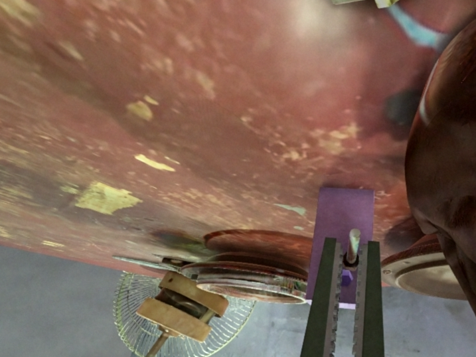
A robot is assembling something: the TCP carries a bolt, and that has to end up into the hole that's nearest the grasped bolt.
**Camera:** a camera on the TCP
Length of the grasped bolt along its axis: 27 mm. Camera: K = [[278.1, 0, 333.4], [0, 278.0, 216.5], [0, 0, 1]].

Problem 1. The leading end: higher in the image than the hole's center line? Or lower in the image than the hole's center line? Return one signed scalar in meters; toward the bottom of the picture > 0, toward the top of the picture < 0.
-0.0015
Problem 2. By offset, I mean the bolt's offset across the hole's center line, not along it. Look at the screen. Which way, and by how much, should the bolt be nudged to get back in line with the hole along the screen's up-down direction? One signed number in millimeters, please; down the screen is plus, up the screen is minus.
+1.5 mm
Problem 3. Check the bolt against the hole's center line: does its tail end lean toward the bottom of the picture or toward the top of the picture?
Up
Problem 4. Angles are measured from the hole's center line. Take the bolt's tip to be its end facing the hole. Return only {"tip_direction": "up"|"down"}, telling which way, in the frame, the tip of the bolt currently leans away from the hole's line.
{"tip_direction": "down"}
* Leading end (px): (350, 262)
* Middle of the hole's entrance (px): (343, 277)
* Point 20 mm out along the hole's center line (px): (342, 269)
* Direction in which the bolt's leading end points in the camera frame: [0.01, 0.57, 0.82]
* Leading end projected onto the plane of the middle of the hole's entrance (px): (350, 274)
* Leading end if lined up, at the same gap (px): (342, 266)
